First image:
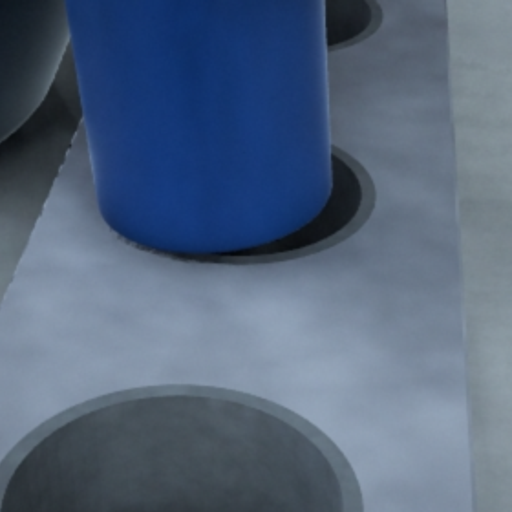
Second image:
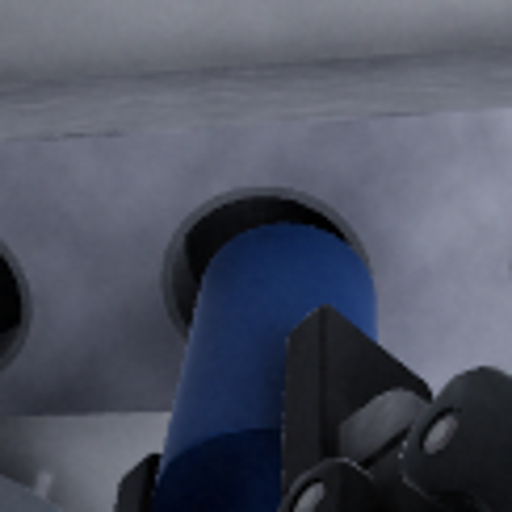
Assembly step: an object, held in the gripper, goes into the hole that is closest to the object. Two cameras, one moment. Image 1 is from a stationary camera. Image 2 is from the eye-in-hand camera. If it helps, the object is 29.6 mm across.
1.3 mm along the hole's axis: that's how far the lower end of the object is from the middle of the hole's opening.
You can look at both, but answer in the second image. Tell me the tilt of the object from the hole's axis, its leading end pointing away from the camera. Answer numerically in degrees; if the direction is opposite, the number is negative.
-5
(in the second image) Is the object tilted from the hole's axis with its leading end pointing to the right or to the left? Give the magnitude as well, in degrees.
1 degree left
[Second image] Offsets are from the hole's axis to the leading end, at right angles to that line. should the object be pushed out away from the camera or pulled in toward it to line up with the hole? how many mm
pulled in toward the camera, 1.7 mm
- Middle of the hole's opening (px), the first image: (238, 188)
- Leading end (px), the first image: (215, 192)
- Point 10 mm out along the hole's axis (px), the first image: (239, 119)
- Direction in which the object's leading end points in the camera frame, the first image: [0.05, 0.81, 0.58]
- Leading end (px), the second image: (287, 300)
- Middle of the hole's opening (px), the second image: (266, 284)
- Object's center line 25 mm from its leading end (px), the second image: (279, 379)
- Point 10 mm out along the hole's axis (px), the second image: (261, 308)
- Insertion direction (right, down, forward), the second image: [0.07, -0.24, 0.97]
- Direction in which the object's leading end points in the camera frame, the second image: [0.06, -0.32, 0.95]
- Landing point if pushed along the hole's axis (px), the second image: (288, 297)
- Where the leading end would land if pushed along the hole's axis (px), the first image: (215, 201)
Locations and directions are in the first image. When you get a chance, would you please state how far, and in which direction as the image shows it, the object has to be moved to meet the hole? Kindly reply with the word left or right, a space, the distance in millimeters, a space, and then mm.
right 3.0 mm
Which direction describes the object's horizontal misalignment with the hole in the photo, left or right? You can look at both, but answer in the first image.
Left
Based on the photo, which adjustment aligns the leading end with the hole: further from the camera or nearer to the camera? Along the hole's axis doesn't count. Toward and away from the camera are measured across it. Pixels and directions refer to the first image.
Further
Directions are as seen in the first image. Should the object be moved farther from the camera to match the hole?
Yes
